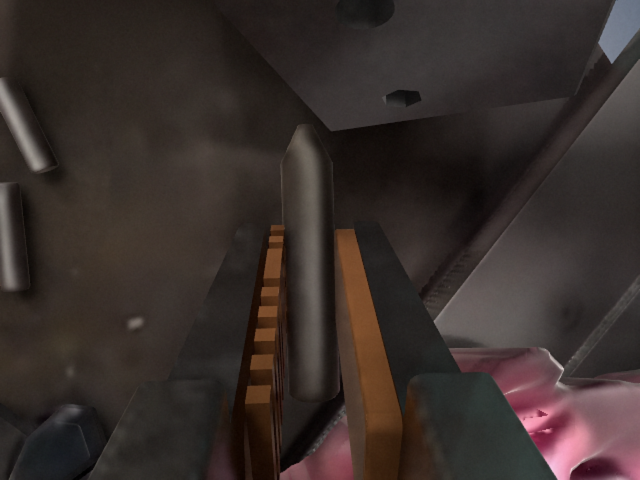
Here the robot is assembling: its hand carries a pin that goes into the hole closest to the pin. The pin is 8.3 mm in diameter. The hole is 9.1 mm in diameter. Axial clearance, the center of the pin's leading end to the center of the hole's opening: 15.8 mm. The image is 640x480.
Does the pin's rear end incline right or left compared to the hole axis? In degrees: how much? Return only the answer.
1.4° right
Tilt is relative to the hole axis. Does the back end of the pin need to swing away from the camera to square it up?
No
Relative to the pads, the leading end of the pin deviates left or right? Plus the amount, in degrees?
0.9° left
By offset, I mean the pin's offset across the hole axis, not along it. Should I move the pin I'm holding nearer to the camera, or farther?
I should move it nearer.
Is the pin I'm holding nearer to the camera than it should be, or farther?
It's farther than it should be.
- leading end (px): (305, 125)
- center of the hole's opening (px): (364, 11)
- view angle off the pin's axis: 77.3°
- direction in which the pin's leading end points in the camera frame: [-0.03, -1.00, -0.03]
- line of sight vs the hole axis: 55.0°
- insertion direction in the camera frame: [0.00, -0.99, 0.14]
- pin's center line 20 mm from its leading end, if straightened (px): (305, 248)
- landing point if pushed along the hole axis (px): (305, 34)
